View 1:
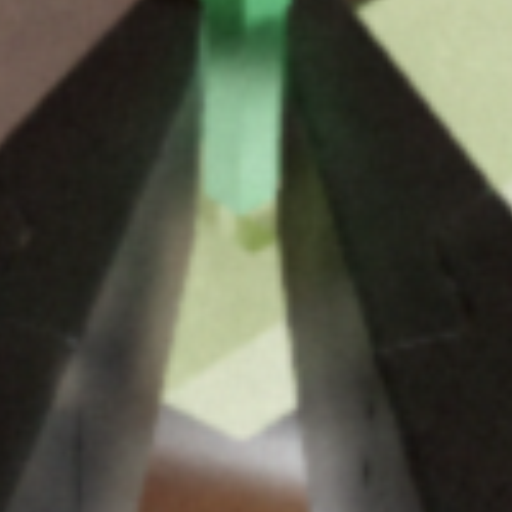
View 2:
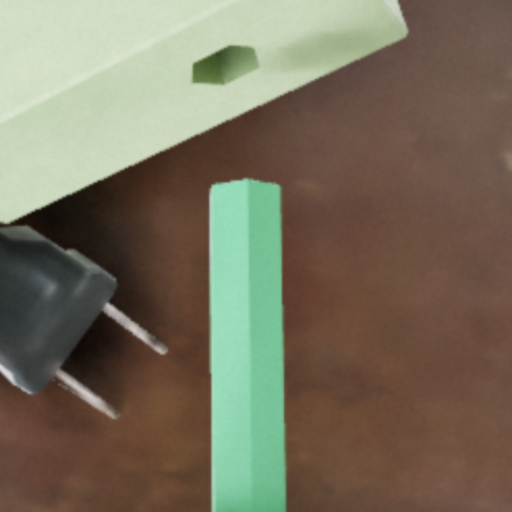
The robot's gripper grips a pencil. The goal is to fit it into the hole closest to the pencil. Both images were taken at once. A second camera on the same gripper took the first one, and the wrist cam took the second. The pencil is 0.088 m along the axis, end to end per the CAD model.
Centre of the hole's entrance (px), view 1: (254,210)
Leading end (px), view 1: (240,176)
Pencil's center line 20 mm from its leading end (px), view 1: (242,103)
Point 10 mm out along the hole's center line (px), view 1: (230,188)
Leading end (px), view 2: (244,189)
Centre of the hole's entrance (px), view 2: (227,65)
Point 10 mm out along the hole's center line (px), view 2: (252,151)
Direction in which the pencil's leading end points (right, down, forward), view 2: [0.00, -0.99, 0.13]
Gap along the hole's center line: 13.7 mm
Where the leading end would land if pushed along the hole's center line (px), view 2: (209,70)
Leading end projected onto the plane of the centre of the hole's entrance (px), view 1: (272,207)
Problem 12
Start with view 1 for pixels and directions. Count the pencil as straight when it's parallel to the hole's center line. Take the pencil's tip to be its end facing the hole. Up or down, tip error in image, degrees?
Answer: Down 4.8°
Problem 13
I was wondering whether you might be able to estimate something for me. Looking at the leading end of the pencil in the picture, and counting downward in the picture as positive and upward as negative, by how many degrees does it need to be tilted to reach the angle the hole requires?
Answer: -4.8°
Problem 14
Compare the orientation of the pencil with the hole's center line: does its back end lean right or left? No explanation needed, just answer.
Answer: Right
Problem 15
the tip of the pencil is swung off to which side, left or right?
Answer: left
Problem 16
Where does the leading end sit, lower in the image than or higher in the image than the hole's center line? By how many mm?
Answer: 0.2 mm higher
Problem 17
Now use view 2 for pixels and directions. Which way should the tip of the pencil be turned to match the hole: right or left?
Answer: Left
